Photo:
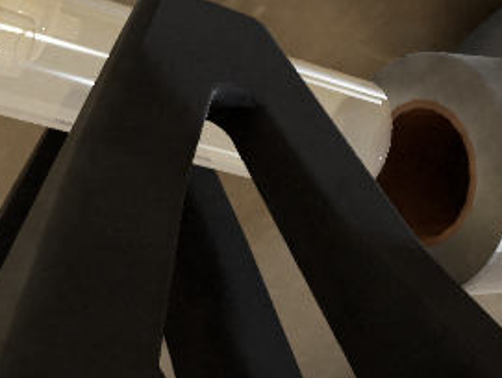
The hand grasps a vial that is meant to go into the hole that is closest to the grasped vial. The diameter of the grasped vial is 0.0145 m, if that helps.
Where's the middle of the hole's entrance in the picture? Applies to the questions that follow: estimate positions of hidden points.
x=419, y=173
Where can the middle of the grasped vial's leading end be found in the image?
x=356, y=141
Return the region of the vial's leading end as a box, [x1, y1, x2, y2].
[320, 82, 394, 202]
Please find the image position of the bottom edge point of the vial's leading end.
x=345, y=202
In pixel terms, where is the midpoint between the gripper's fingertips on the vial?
x=165, y=54
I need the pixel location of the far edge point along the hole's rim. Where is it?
x=372, y=171
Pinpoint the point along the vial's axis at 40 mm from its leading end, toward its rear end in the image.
x=48, y=54
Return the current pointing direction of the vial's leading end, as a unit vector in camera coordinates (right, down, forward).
[0.83, 0.28, 0.49]
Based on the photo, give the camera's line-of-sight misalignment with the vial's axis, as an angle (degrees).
55 degrees
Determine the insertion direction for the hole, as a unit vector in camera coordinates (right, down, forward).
[0.75, 0.09, 0.65]
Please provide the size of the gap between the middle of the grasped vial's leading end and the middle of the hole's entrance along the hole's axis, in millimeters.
3.3 mm
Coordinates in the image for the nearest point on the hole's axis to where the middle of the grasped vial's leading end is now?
x=399, y=172
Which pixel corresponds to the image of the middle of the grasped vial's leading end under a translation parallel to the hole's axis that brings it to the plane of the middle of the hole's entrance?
x=375, y=142
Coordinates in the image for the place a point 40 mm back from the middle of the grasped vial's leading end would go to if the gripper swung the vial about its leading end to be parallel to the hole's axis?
x=68, y=132
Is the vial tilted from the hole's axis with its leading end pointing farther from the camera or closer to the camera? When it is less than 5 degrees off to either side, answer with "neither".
closer
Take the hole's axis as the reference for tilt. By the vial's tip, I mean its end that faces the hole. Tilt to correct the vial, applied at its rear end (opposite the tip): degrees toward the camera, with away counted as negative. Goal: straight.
9°
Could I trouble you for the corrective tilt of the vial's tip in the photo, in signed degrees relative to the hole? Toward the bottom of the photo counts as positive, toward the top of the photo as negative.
-12°
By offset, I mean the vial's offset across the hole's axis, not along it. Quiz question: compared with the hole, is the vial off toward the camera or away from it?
Away from it
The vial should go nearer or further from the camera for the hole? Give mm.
Nearer, 7.1 mm.
